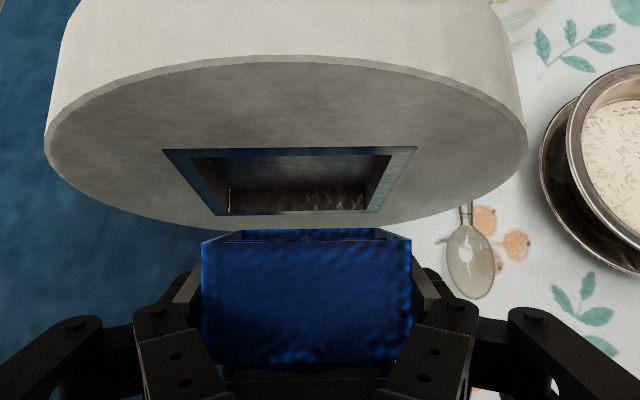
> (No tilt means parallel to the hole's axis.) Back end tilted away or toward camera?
away

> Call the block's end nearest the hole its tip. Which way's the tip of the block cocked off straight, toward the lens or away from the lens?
Toward

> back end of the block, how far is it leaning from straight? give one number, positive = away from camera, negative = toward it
+17°

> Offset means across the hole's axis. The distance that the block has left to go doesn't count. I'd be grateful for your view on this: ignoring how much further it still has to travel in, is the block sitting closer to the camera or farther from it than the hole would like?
closer

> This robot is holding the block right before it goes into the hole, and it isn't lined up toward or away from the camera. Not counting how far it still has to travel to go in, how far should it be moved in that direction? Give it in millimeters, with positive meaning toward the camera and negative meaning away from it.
-3 mm

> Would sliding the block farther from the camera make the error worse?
No

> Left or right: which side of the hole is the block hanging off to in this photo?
right

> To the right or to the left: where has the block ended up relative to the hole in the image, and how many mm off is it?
To the right, 5 mm

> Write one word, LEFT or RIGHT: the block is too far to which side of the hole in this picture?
RIGHT
